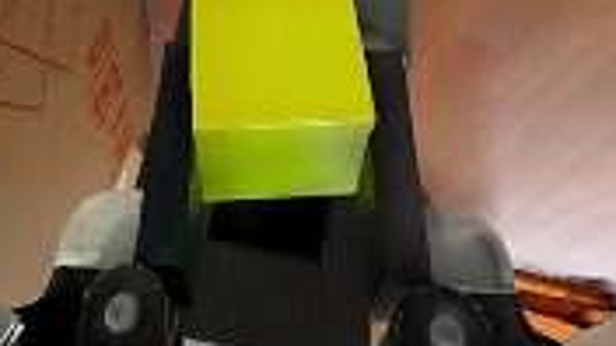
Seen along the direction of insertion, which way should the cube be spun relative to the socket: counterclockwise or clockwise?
It should be spun clockwise.
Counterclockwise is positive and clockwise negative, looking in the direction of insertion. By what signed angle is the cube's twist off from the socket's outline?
+13°
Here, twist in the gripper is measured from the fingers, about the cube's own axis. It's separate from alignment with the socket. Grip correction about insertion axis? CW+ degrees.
+6°
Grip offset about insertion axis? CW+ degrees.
-6°
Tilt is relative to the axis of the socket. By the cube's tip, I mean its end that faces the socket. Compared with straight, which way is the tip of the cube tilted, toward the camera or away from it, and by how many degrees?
Toward the camera, 5°
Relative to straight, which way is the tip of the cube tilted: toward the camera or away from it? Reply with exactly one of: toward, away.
toward
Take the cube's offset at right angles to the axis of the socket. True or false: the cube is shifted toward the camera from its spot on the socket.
True
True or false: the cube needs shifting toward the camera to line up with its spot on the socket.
False
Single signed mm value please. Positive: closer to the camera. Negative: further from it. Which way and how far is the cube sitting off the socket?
3
